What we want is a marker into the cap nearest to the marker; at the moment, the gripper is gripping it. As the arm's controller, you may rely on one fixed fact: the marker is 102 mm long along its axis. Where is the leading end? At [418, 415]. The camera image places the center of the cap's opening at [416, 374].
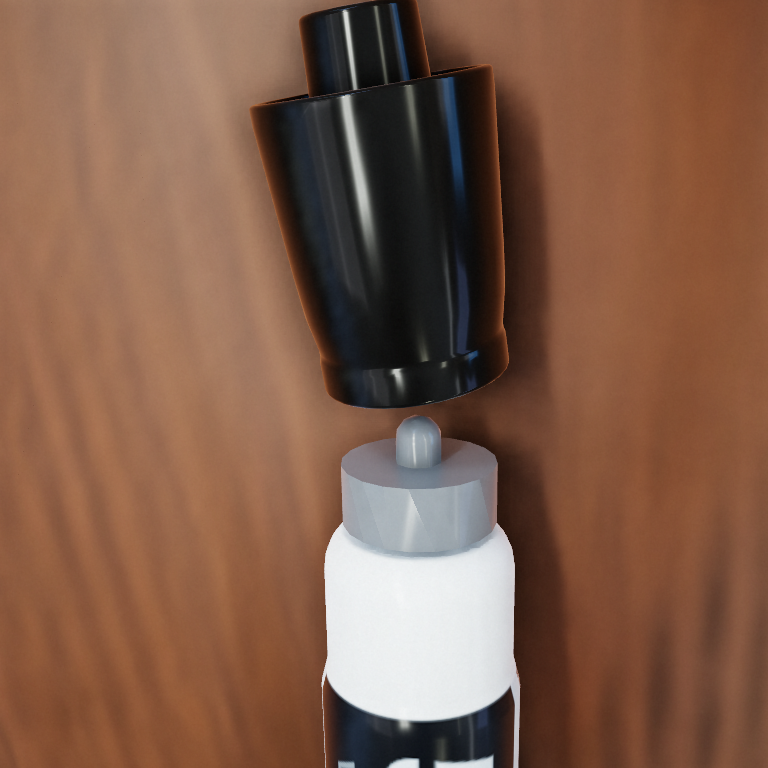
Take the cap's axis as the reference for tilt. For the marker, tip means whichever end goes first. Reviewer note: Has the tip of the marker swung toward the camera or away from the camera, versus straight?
The tip has swung 5° away from the camera.
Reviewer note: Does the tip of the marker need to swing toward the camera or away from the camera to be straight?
The tip needs to swing 5° toward the camera.
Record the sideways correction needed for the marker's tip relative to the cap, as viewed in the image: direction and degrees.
Left, 8°
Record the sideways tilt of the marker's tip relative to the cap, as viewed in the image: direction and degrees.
Right, 8°
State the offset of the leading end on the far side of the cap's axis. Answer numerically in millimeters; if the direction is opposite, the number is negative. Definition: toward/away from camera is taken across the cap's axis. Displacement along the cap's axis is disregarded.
-1
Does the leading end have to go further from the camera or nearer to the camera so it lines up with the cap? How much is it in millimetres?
further, 1 mm
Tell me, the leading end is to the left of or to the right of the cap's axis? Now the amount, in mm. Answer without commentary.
0 mm
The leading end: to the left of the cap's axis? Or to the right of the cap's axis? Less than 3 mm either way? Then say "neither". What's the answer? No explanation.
neither
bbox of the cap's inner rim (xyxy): [334, 346, 499, 406]
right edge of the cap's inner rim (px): [500, 360]
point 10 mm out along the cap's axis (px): [434, 481]
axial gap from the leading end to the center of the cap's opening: 3 mm
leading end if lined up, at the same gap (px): [422, 408]
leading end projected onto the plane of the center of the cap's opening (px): [412, 380]
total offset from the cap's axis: 2 mm
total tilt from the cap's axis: 10°
